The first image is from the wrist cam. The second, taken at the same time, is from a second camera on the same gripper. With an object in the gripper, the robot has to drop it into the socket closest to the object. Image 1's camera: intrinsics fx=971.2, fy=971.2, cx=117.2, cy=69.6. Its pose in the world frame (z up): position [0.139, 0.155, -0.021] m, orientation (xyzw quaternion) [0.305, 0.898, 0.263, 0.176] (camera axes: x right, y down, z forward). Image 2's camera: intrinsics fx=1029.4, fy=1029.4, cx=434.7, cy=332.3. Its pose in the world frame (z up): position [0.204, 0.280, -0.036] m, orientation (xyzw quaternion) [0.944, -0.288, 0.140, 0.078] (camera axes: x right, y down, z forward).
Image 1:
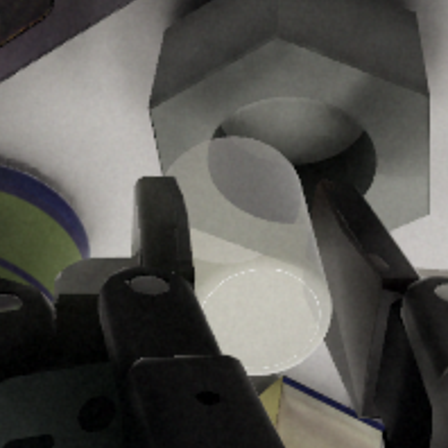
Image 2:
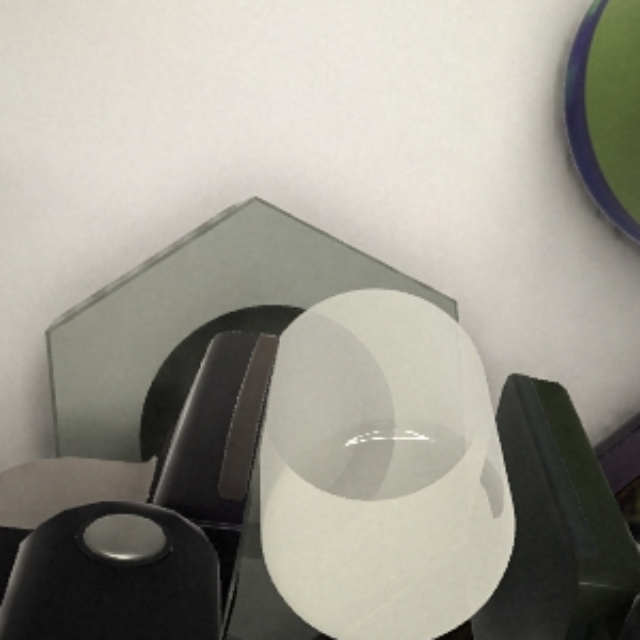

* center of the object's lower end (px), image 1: x=229, y=201
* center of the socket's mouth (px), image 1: x=290, y=163
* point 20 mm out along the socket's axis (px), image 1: x=288, y=241
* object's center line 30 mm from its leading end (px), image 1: x=255, y=298
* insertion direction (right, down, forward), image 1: [0.16, -0.58, 0.80]
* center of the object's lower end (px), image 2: x=374, y=398
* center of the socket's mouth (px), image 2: x=272, y=432
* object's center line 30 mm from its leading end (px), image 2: x=387, y=511
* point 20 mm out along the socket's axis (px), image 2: x=303, y=463
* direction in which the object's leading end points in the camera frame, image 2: [-0.10, -0.28, 0.95]
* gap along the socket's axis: 0.0057 m
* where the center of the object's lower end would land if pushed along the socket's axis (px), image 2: x=362, y=392
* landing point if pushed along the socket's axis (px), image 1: x=231, y=180
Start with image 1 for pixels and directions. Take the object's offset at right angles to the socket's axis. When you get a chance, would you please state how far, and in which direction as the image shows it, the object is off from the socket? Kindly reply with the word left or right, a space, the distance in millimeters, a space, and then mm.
left 10.7 mm
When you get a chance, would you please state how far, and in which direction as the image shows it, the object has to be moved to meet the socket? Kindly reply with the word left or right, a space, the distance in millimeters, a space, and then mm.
right 10.7 mm
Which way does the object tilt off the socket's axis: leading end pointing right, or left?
left
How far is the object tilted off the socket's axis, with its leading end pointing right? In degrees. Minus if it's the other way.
-11
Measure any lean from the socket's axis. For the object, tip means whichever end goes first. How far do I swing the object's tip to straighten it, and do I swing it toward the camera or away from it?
14°, toward the camera
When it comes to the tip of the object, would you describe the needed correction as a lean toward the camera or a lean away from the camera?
Toward
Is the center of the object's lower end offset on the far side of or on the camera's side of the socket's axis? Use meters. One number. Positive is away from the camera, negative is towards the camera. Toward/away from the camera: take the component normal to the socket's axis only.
0.0054
